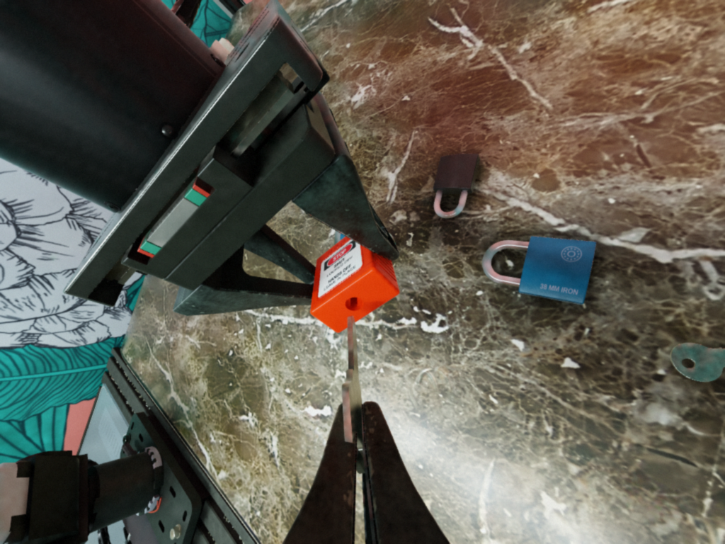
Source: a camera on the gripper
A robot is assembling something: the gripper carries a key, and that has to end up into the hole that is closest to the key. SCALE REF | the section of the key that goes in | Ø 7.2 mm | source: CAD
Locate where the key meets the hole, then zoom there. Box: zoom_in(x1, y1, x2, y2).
zoom_in(260, 270, 380, 390)
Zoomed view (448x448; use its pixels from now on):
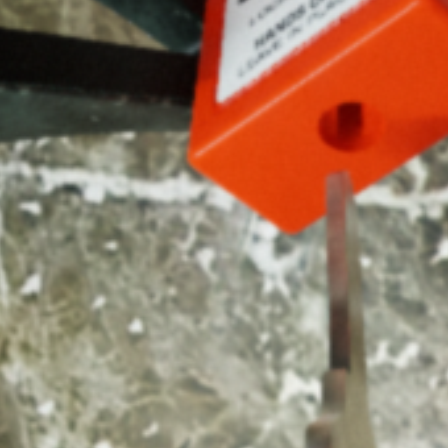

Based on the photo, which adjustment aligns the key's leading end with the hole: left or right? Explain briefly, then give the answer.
Leading end at (341, 178), hole at (351, 127)
Gap along the axis ≈ 8.7 mm
Pushed straight in, it lands at (338, 127)
Its miss has a component of 13.1 px left
Scale that way ≈ 8.16 px/mm
Offset = 13.1 / 8.16 = 1.6 mm
Answer: Right

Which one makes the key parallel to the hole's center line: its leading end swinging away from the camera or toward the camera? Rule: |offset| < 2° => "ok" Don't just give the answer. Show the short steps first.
Leading end at (341, 178)
30 mm back along its center line: (349, 411)
If it were straight, that would be at (352, 411)
The difference has a component of 0.2 px away from the camera
At about 6.29 px/mm, that's 0.2 / 6.29 = 0.0 mm
Its back end leans asin(0.0 / 30) = 0° that way
Answer: ok
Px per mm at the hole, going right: 8.2
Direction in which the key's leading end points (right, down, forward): [-0.06, -0.59, 0.81]
